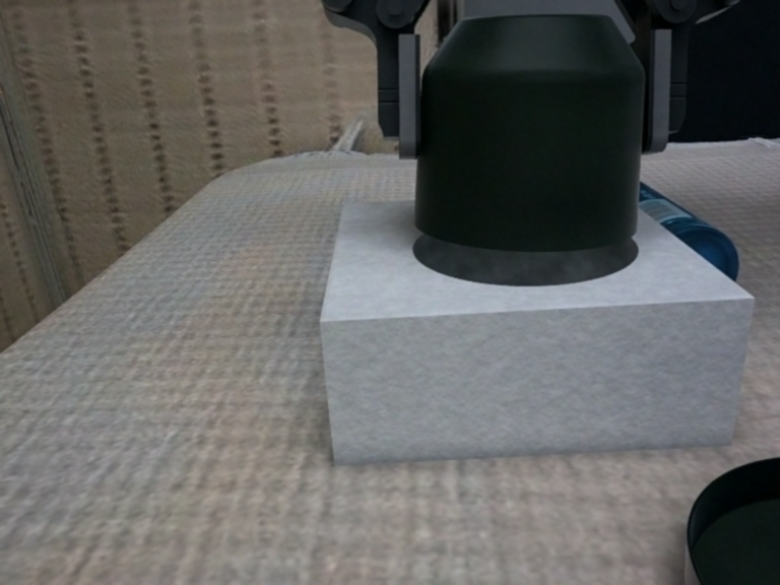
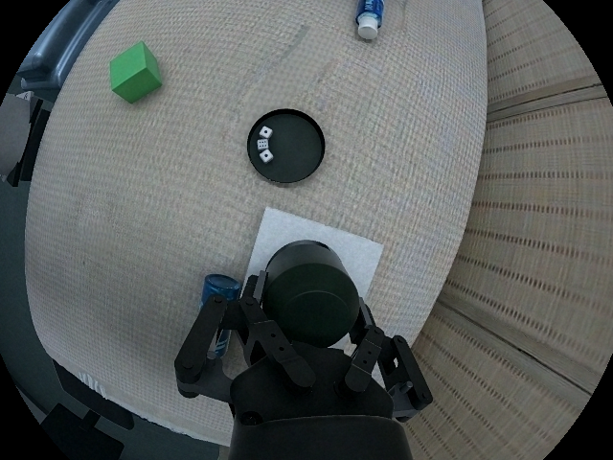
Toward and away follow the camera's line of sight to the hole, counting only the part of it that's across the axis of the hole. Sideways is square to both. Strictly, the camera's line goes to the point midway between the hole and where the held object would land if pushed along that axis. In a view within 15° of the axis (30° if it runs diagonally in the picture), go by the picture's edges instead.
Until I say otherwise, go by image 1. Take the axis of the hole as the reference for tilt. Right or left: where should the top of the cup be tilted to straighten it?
left
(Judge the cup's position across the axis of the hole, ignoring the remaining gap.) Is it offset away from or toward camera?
Away
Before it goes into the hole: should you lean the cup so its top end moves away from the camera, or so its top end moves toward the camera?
toward
